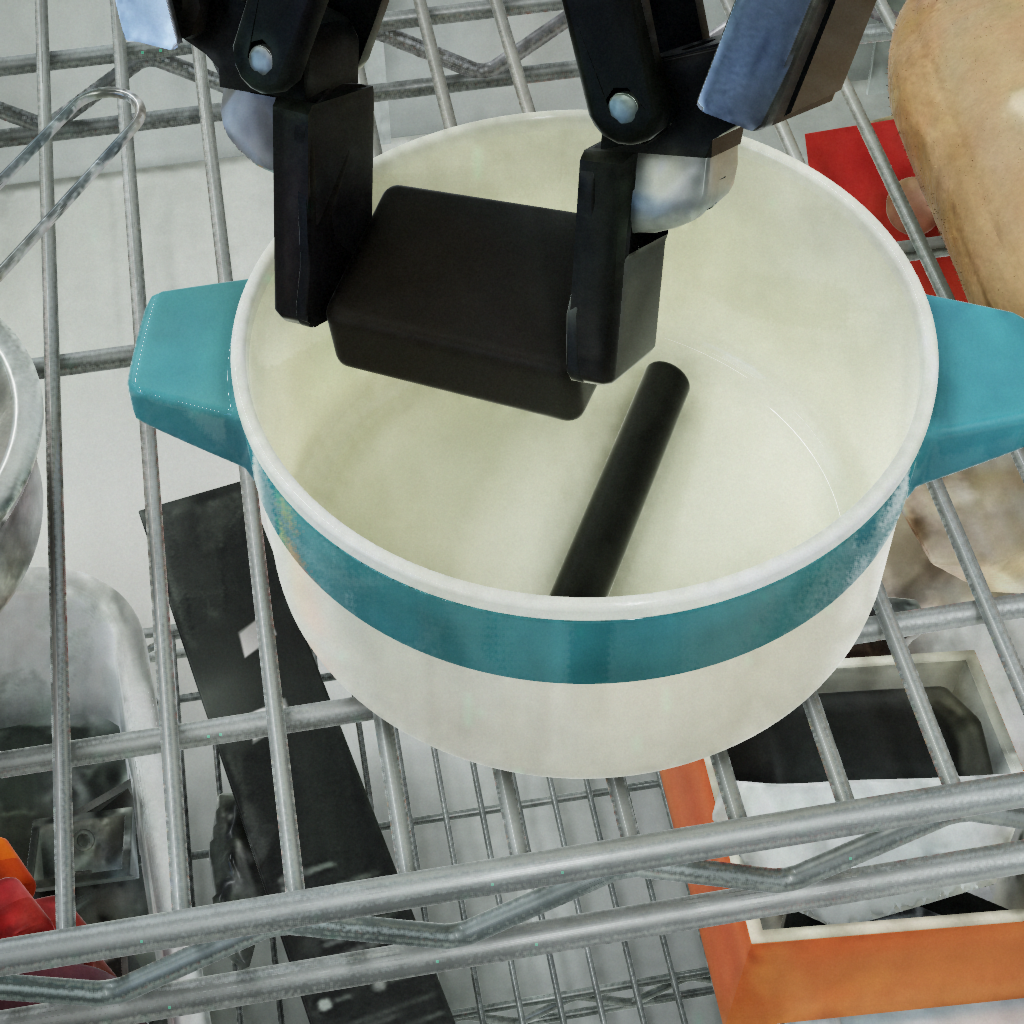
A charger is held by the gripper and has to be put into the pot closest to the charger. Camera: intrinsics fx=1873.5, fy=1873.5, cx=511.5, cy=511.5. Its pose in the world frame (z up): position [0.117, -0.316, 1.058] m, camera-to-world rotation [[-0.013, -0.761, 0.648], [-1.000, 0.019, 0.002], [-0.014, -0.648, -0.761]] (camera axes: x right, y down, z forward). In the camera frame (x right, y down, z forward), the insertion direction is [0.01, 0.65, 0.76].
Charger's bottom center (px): (487, 326)
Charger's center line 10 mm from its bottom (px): (481, 284)
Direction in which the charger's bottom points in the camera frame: [0.10, 0.63, 0.77]
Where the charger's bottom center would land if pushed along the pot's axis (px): (488, 344)
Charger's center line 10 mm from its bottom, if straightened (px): (486, 283)

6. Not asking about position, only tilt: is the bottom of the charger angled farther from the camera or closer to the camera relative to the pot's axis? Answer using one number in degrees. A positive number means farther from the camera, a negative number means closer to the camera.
+1.1

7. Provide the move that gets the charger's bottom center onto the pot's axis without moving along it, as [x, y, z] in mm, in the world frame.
[3.6, -17.1, 0.0]

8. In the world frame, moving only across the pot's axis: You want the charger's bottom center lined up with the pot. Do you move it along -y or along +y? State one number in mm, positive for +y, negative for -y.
-17.1

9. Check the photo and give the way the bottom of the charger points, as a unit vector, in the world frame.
[0.02, -0.09, -1.00]

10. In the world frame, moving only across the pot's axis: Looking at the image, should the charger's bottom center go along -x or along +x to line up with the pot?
+x

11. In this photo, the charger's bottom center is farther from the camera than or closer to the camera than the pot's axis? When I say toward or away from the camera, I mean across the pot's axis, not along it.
Closer

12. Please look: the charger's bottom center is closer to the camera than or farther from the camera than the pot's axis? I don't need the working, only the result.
Closer

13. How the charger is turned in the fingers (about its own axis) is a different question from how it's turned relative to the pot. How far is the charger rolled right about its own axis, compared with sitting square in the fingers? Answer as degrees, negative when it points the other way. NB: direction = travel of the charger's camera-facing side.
+1.4

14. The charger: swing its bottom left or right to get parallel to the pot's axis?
Left
